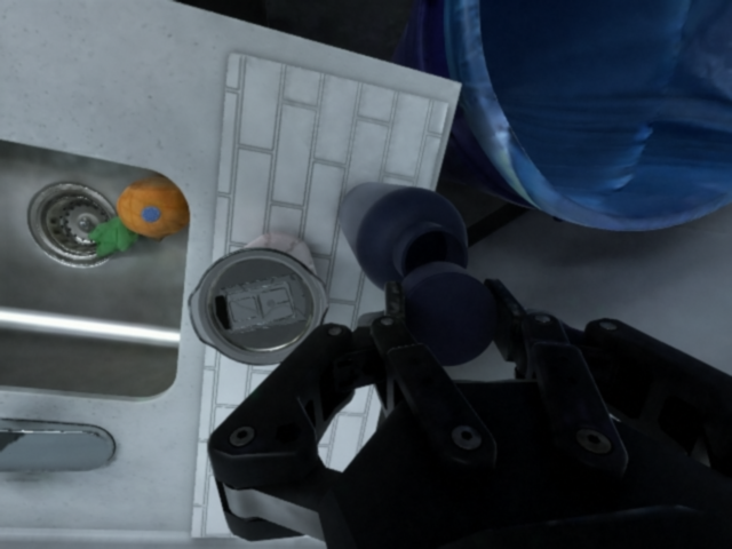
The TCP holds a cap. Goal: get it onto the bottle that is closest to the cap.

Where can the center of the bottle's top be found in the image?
(435, 261)

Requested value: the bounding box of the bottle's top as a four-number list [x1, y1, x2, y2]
[401, 226, 468, 293]

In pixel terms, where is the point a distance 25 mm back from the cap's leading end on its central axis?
(447, 319)

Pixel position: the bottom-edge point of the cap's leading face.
(436, 342)

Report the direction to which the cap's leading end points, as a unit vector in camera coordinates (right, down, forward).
[0.03, -0.21, 0.98]

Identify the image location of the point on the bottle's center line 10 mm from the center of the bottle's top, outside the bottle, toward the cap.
(441, 266)

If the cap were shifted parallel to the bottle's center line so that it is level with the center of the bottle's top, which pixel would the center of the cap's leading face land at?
(428, 293)

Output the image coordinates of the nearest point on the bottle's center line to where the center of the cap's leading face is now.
(444, 268)

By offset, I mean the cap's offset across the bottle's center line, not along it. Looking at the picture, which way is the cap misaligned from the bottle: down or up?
Down

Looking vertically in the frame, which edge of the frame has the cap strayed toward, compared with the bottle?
The bottom edge

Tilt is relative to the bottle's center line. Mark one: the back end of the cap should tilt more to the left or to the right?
right

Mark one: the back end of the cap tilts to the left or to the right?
left

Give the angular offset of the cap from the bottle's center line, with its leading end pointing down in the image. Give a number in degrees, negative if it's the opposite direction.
3.5
